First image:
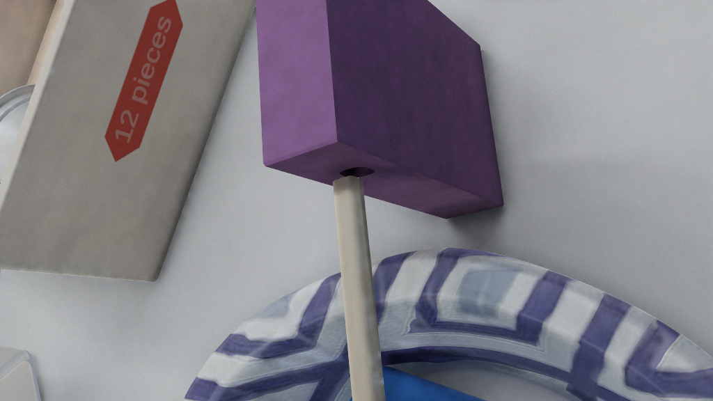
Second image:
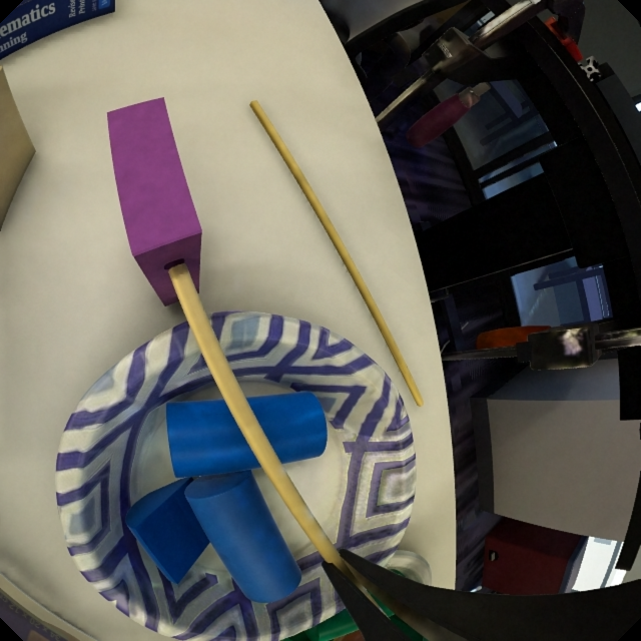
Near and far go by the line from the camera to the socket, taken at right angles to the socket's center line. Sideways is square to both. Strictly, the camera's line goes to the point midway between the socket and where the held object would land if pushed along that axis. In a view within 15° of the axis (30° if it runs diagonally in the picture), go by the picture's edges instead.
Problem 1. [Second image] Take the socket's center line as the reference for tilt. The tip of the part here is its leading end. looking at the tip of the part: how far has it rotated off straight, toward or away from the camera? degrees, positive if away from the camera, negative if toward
+2°
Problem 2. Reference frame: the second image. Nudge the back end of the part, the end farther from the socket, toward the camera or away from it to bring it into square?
Away from it
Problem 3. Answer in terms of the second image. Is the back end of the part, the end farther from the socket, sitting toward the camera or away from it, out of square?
Toward the camera
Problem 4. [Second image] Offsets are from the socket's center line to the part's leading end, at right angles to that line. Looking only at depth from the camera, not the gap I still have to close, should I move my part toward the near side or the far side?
Toward the far side.
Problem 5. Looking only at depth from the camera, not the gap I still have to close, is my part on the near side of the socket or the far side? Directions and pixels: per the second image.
It's on the near side.
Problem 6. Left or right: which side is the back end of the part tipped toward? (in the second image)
Right
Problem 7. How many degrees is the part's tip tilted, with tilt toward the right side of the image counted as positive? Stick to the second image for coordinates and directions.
-2°
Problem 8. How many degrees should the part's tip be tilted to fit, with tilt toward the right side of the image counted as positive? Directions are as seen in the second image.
2°
